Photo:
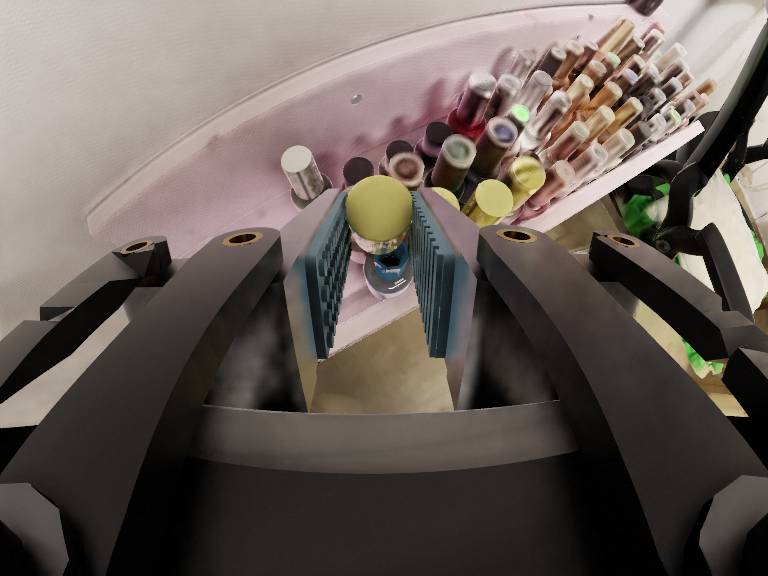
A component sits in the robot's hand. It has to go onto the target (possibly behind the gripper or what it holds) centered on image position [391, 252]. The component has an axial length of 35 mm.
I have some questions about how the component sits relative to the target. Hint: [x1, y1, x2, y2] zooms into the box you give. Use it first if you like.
[300, 140, 460, 300]
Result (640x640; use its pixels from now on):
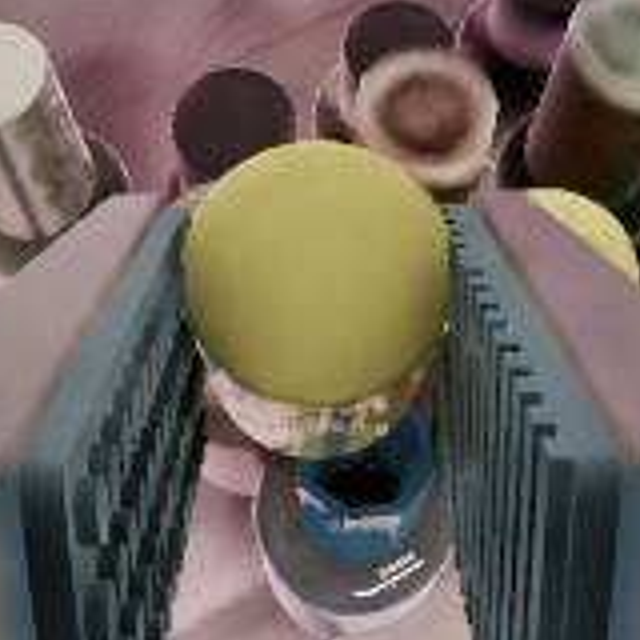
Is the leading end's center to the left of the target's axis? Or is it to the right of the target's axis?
Left
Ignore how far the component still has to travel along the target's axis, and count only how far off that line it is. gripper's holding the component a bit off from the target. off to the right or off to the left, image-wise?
to the left
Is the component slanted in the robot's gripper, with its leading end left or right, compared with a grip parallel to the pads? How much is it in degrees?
Left, 0.6°
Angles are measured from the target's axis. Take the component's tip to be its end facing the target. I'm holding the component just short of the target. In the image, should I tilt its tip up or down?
Down
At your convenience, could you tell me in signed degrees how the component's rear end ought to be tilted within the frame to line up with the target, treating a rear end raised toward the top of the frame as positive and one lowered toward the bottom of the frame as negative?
+7.2°
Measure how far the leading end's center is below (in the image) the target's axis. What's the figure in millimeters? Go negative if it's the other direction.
-5.4
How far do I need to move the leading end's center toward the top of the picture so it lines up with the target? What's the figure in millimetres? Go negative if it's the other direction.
-5.4
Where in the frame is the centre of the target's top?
(364, 451)
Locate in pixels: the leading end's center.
(316, 353)
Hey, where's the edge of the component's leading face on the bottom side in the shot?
(315, 459)
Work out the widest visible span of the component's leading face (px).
212 px
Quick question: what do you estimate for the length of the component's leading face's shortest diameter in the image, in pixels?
206 px
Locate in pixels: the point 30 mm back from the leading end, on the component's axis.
(318, 284)
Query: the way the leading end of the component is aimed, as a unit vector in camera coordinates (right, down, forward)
[-0.02, 0.00, 1.00]
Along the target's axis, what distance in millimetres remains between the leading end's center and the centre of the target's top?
Hard to tell when looking along the axis: about 8 to 25 mm. A look from the side would help.
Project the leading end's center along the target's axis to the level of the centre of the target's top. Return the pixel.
(316, 405)
